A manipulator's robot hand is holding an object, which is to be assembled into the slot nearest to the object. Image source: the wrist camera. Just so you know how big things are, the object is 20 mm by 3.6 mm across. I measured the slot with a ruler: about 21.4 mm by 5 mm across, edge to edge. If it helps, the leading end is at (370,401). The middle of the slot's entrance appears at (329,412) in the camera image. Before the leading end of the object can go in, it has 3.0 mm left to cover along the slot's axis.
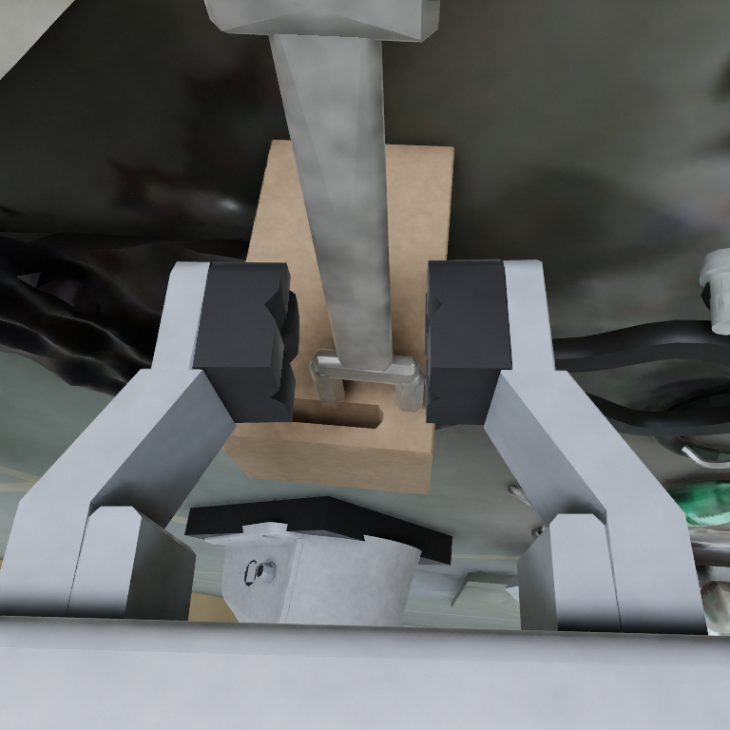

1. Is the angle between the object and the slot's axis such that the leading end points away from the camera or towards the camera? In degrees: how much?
0 deg
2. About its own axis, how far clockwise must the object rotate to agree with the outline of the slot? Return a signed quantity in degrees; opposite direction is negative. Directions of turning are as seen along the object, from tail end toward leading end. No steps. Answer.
-1
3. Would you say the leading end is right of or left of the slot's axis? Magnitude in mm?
Right, 8.3 mm
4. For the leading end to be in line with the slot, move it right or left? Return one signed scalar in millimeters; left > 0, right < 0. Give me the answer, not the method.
8.3
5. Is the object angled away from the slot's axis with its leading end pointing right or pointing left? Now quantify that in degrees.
Left, 1 deg
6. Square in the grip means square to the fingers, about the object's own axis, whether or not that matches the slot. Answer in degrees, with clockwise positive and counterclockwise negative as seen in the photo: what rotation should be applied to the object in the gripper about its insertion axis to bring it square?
-6°
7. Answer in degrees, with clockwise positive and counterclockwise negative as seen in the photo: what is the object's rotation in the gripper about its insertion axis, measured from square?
+6°
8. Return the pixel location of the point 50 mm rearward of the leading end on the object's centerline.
(352,255)
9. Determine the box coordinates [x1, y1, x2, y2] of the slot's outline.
[274, 396, 384, 429]
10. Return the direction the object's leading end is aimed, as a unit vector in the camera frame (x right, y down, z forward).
[0.05, 0.41, 0.91]
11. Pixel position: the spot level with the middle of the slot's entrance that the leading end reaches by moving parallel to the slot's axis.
(371,406)
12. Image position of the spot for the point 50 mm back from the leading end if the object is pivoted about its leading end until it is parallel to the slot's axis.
(347,259)
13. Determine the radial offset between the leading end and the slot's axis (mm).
8.4 mm
